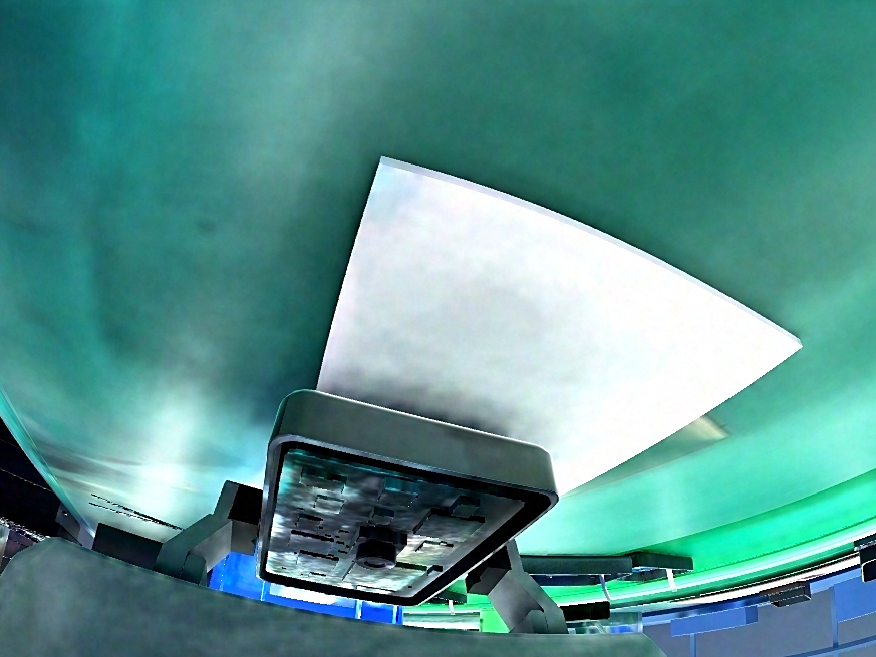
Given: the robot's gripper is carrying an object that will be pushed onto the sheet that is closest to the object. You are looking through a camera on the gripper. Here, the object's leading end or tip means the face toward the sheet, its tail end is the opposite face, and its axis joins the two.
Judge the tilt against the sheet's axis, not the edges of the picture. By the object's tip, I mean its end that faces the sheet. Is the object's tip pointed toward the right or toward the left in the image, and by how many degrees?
Toward the left, 2°
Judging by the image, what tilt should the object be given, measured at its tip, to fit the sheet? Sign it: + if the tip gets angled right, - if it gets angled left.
2°
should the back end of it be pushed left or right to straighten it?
left
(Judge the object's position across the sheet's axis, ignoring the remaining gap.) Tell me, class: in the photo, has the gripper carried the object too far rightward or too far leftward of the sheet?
It has carried it too far leftward.
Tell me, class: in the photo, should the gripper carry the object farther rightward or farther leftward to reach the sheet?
It should carry it farther rightward.
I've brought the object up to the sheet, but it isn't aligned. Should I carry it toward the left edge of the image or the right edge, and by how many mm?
The right edge, 26.7 mm
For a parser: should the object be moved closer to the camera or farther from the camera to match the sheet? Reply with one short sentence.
It should be moved farther from the camera.
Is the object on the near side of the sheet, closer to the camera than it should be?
Yes
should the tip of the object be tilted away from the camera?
no
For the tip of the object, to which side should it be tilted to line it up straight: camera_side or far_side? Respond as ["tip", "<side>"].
["tip", "camera_side"]
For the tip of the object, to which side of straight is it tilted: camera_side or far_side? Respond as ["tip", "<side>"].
["tip", "far_side"]
